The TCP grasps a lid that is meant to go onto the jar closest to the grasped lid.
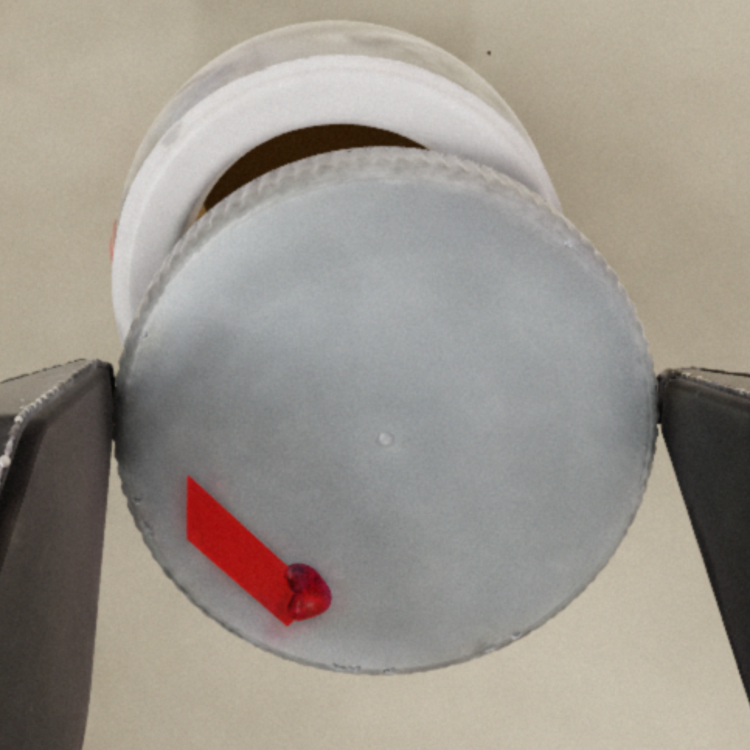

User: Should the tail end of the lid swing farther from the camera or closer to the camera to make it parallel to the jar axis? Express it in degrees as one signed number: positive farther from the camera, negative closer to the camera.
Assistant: -1
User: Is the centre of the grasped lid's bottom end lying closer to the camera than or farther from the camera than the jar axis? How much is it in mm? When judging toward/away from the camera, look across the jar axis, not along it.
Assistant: 11.1 mm farther
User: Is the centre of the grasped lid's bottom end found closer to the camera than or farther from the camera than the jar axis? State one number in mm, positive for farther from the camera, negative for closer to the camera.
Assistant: 11.1
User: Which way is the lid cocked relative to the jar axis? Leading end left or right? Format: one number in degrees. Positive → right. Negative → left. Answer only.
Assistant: 0
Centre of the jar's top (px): [342, 293]
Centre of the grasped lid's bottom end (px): [380, 403]
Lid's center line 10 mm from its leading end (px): [386, 440]
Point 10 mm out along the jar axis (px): [345, 319]
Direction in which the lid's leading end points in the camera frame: [0.01, -0.22, 0.97]
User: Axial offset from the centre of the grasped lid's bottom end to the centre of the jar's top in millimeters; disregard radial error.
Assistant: Hard to tell when looking along the axis: about 0 to 12 mm. A look from the side would settle it.
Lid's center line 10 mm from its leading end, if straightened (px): [386, 439]
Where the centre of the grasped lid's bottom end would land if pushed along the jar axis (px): [379, 398]
